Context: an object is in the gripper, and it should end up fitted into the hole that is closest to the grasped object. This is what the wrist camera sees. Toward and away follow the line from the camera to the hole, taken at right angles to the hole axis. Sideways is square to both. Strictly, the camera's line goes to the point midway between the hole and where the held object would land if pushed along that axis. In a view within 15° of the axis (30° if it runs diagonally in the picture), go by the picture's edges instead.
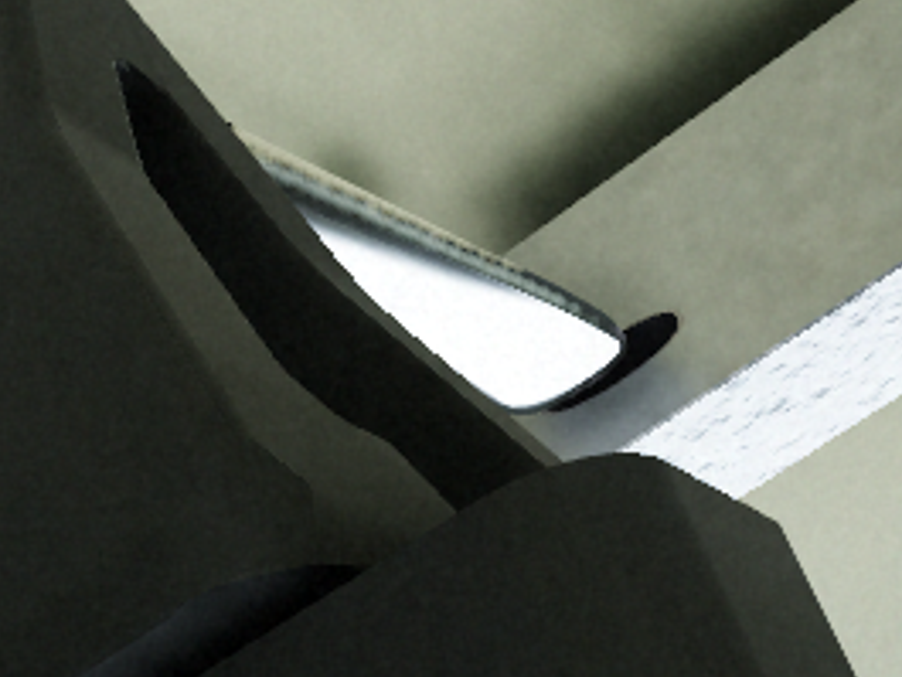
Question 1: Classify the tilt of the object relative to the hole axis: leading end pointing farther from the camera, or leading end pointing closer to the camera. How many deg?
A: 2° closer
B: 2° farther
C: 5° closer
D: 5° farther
D
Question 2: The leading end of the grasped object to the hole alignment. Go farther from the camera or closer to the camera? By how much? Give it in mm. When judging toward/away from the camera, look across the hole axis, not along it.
1.5 mm closer
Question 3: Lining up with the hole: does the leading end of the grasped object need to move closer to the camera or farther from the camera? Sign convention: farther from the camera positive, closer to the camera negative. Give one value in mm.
-1.5
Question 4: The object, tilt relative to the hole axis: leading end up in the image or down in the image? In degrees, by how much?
2° up
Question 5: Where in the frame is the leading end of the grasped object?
[583, 383]
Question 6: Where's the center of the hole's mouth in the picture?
[609, 362]
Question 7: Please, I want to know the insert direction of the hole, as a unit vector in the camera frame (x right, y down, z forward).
[0.56, 0.37, 0.74]
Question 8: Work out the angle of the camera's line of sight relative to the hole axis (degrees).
36
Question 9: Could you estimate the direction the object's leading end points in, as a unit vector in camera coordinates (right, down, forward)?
[0.52, 0.31, 0.80]
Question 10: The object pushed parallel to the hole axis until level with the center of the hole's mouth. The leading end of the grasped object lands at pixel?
[583, 383]
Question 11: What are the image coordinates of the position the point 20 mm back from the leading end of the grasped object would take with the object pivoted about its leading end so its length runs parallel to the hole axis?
[492, 325]
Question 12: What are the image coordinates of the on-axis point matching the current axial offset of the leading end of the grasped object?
[609, 362]
